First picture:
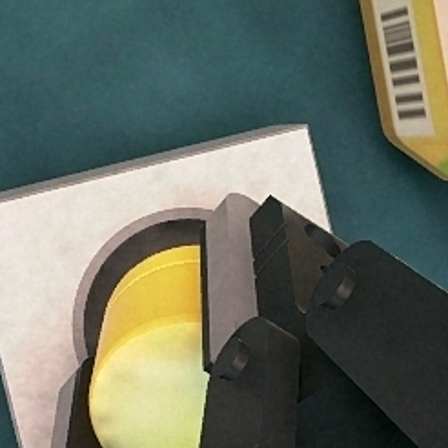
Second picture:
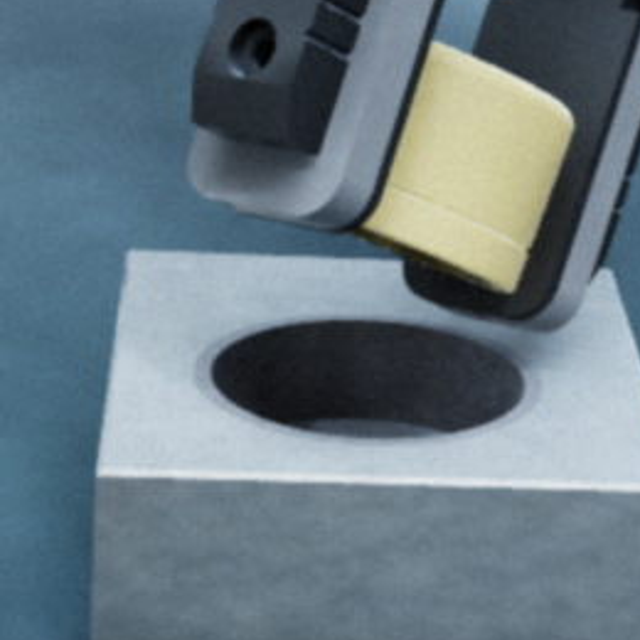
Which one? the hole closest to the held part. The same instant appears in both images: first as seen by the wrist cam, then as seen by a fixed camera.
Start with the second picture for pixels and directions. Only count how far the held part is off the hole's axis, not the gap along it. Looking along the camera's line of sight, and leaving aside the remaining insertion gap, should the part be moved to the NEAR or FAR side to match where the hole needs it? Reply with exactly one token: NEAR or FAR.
FAR
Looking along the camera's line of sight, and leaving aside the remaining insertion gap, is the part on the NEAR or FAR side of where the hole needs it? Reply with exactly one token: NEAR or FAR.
NEAR
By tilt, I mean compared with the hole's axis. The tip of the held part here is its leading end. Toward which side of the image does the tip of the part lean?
Left
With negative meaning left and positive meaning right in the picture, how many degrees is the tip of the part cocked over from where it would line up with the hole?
-19°
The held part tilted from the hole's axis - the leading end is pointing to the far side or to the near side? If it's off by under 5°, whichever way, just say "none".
near side
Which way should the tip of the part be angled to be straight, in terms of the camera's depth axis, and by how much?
Away from the camera, 22°
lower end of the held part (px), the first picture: (205, 334)
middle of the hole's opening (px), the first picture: (186, 322)
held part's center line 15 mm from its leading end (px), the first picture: (198, 391)
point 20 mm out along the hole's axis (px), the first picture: (211, 341)
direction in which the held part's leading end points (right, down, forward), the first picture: [0.09, -0.41, 0.91]
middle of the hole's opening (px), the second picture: (368, 376)
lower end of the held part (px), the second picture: (377, 239)
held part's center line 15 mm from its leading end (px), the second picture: (429, 113)
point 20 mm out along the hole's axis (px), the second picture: (379, 207)
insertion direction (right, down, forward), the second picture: [-0.09, 0.95, 0.30]
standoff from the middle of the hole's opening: 16 mm
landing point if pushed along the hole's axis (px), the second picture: (368, 378)
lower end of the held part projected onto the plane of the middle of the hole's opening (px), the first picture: (186, 318)
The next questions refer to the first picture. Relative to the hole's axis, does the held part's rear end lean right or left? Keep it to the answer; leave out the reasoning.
left
